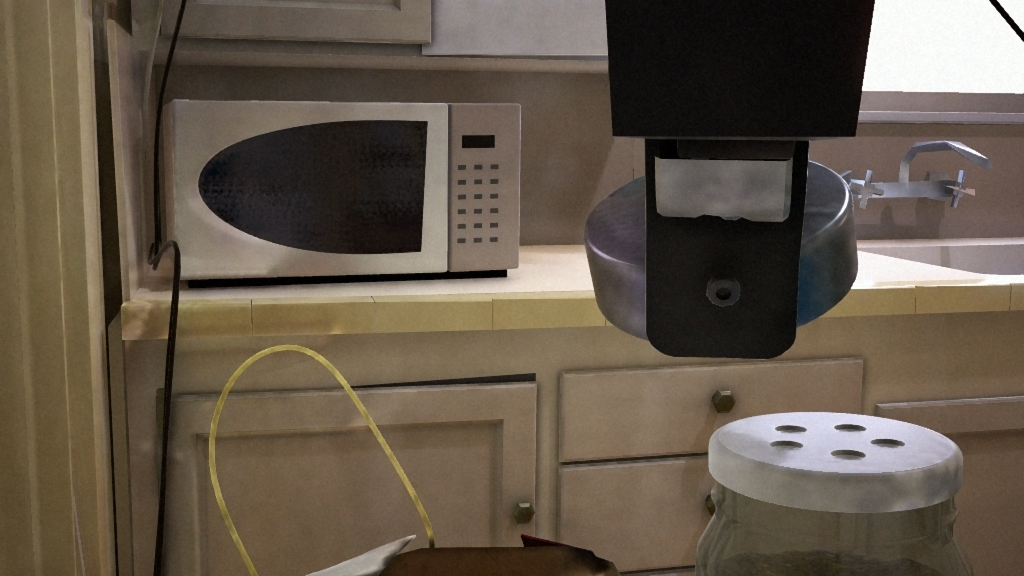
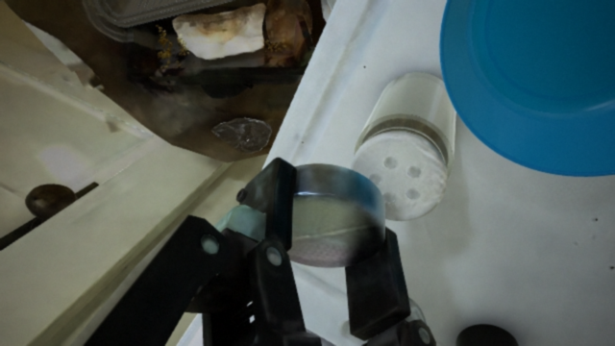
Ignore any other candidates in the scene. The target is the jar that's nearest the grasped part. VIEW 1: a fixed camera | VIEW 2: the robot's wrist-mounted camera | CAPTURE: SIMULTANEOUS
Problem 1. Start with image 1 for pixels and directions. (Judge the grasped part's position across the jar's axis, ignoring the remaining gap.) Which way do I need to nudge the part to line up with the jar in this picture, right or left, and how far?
Right, 17.8 mm
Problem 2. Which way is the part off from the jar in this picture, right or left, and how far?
Left, 17.8 mm
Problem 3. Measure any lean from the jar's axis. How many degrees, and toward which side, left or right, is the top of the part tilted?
7 degrees, left
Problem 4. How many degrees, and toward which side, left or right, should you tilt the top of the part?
7 degrees, right
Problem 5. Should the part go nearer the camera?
Yes
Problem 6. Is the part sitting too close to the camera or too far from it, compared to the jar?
Too far
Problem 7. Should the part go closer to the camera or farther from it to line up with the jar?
Closer
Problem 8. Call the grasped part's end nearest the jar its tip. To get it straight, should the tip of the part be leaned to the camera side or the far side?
Lean it 22° to the camera side.
